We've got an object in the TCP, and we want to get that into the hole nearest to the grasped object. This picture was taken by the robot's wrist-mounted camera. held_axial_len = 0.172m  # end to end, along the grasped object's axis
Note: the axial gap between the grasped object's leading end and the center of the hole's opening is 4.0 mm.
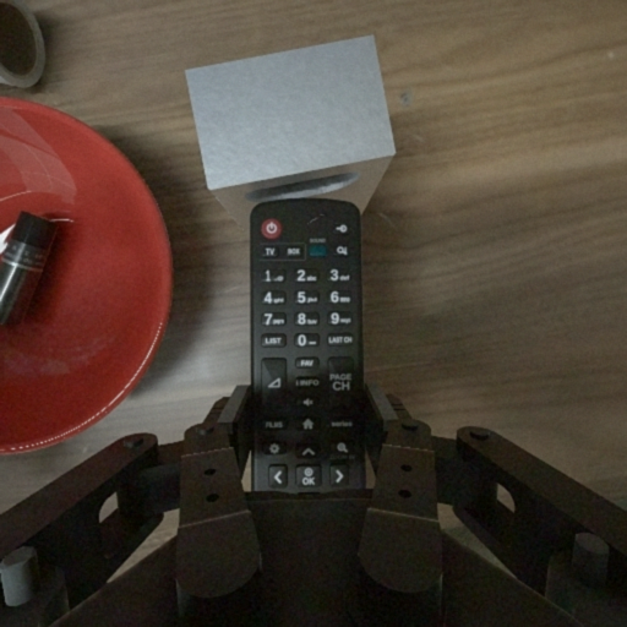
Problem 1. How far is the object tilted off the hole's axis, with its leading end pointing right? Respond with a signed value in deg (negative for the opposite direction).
10.2

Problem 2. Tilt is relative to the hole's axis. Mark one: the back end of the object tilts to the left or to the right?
left
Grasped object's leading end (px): (305, 200)
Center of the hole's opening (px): (302, 189)
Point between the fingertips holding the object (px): (307, 410)
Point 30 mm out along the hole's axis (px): (316, 262)
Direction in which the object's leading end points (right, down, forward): [-0.01, -1.00, 0.00]
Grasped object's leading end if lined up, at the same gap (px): (304, 199)
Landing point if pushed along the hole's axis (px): (303, 191)
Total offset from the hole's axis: 2 mm
